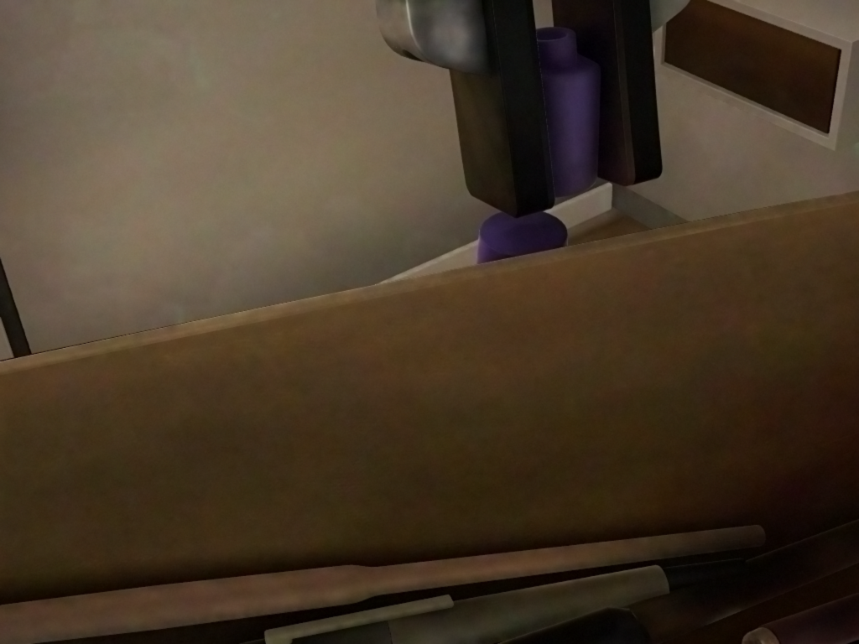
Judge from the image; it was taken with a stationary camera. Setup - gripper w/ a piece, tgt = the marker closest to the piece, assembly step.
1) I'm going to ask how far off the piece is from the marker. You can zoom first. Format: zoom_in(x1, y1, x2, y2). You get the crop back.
zoom_in(390, 0, 750, 360)
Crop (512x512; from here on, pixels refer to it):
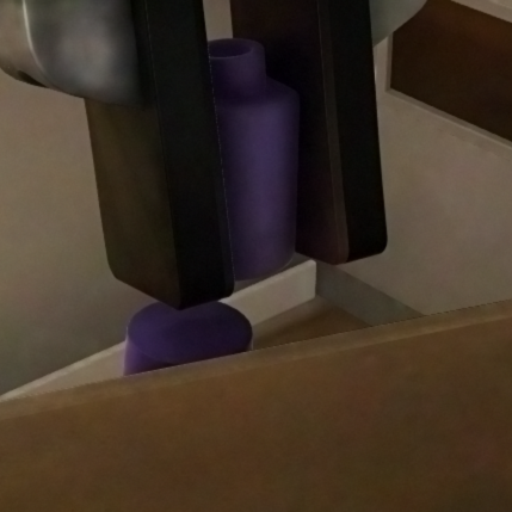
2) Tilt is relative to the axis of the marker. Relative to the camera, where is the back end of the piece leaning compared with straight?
Away from the camera
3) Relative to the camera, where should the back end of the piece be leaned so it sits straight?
Toward the camera
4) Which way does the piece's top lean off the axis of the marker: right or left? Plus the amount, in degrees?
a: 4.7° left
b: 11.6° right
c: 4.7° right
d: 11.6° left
a
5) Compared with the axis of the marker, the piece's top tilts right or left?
left
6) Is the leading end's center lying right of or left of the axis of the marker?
right
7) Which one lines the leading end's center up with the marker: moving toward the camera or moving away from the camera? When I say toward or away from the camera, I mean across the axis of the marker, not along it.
toward
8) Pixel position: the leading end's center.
(230, 257)
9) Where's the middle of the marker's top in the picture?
(189, 329)
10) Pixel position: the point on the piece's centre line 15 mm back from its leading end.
(226, 140)
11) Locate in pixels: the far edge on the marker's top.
(191, 295)
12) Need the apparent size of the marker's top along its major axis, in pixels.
127 px
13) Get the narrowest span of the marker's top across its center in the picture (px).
69 px
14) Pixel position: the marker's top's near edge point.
(187, 365)
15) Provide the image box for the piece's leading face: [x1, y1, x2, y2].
[166, 232, 295, 284]
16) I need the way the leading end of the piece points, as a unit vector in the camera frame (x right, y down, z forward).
[0.09, 0.86, 0.50]
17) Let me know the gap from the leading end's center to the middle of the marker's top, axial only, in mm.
7.4 mm
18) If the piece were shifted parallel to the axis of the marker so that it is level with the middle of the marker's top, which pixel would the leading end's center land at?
(228, 308)
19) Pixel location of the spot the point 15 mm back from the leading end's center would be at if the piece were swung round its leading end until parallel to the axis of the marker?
(236, 146)
